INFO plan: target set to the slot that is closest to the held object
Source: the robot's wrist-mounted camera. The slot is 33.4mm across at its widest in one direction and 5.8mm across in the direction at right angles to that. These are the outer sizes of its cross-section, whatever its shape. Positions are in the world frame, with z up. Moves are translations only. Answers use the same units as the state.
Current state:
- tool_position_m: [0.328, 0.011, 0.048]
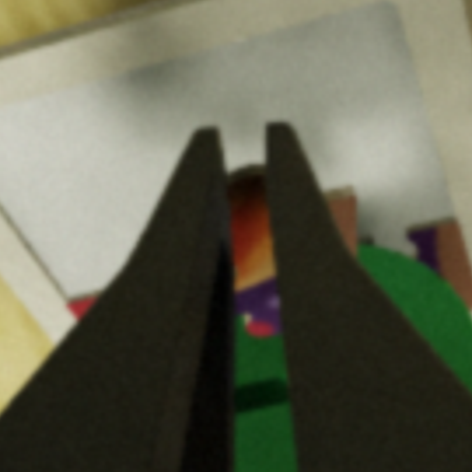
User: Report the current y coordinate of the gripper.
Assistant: 0.011

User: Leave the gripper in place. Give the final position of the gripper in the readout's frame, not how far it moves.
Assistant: [0.328, 0.011, 0.048]
